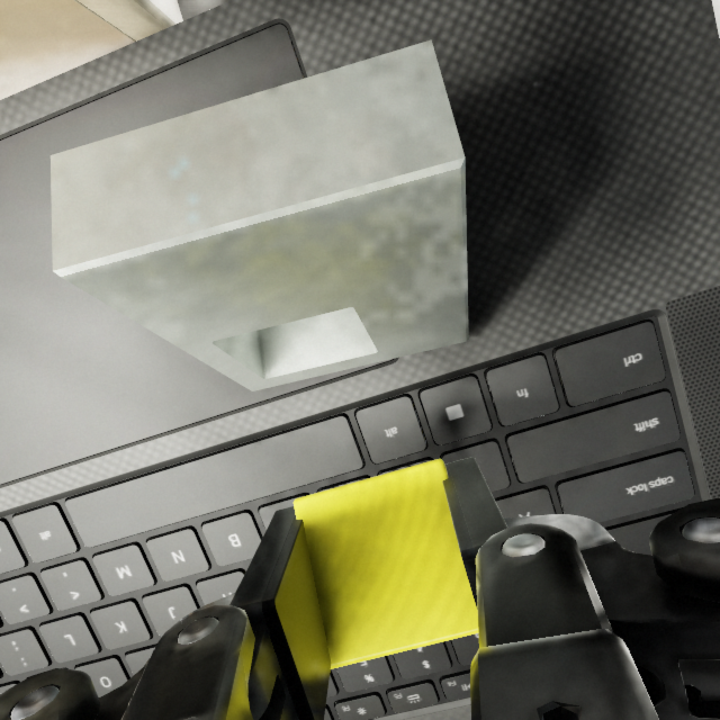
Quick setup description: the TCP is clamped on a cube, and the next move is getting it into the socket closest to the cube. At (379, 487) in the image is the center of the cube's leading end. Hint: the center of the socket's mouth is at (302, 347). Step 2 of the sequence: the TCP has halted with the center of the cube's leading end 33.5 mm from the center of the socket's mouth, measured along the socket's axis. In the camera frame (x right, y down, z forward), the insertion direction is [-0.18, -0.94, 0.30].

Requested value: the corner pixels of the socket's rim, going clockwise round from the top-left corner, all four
(210, 342), (353, 306), (378, 352), (264, 379)

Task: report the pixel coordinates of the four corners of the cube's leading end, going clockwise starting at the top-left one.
(291, 499), (442, 456), (451, 478), (331, 511)

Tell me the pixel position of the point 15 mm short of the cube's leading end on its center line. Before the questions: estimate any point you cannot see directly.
(398, 561)

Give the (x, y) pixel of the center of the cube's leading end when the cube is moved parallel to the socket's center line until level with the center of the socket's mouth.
(351, 339)

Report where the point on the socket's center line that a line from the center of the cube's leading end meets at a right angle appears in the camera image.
(327, 497)

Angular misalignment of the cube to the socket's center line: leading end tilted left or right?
left

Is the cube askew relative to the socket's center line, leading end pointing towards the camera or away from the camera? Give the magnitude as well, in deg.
4° away
